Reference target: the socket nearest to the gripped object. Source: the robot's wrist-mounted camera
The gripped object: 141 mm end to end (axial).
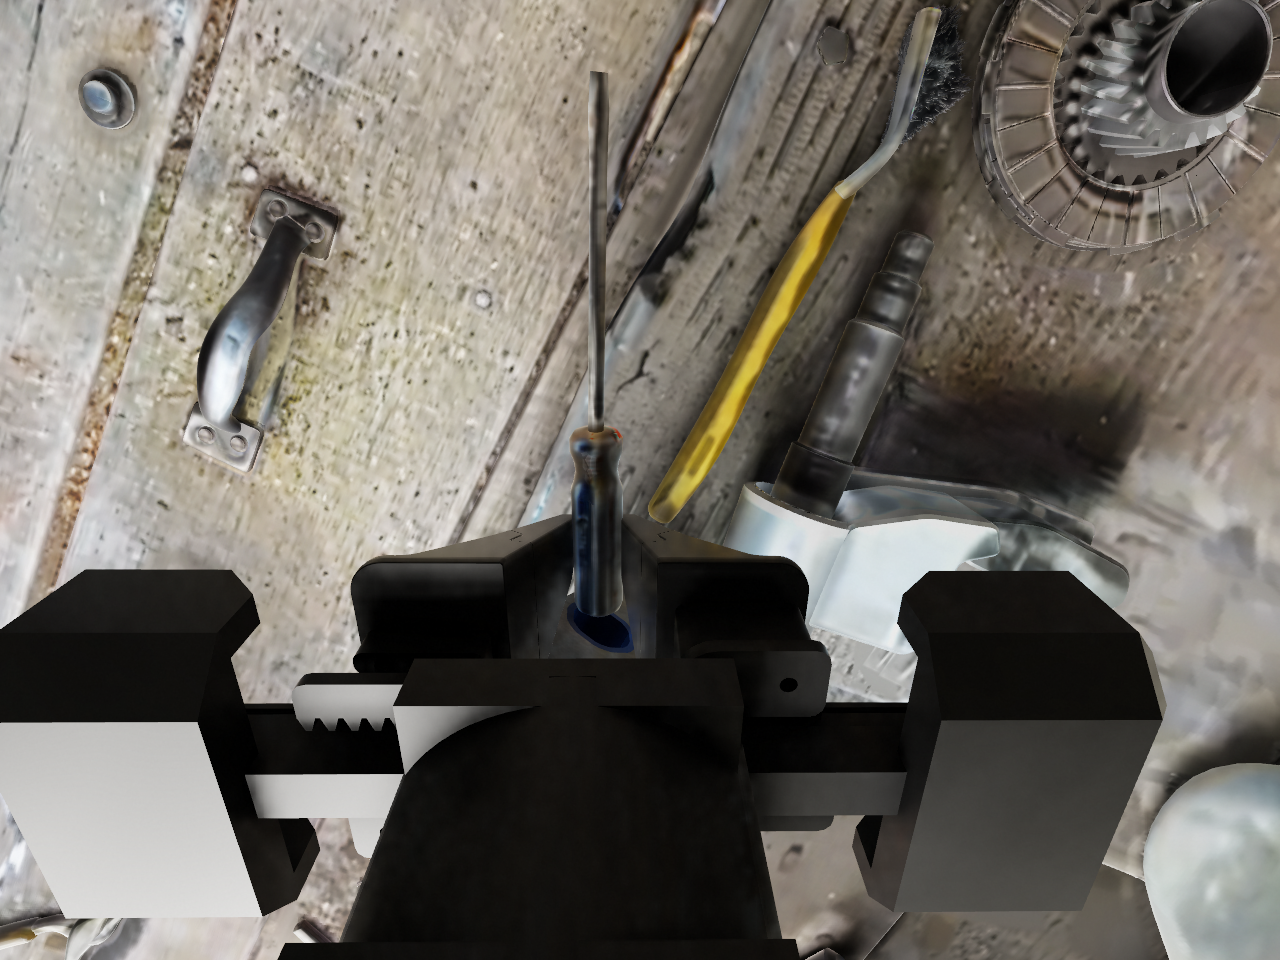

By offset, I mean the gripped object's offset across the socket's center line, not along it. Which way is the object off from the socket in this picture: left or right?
left
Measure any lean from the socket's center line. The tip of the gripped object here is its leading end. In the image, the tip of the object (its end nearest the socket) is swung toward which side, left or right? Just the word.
right
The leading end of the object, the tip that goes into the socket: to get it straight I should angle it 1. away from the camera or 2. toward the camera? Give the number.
2
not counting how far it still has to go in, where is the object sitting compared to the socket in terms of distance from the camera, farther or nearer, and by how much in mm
nearer, 1.2 mm
